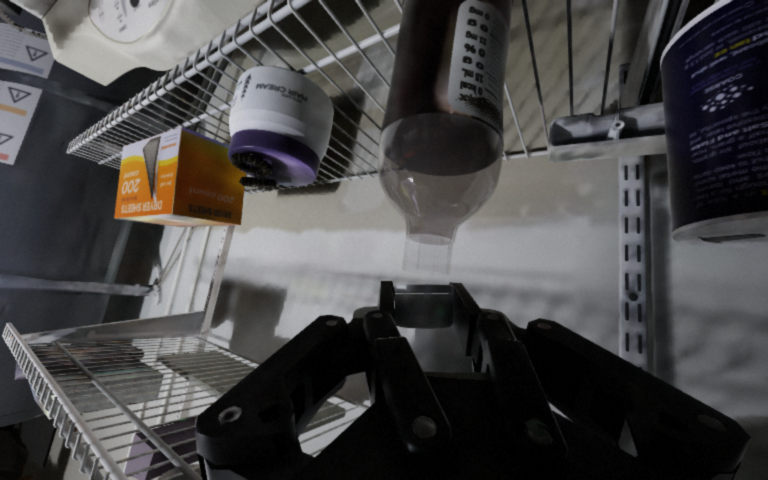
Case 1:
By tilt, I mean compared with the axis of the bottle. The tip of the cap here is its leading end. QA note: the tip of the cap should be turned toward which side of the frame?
Right

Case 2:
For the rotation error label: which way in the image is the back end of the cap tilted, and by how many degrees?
Right, 7.9°

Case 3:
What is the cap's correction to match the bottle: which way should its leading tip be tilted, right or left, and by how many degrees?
Right, 7.9 degrees
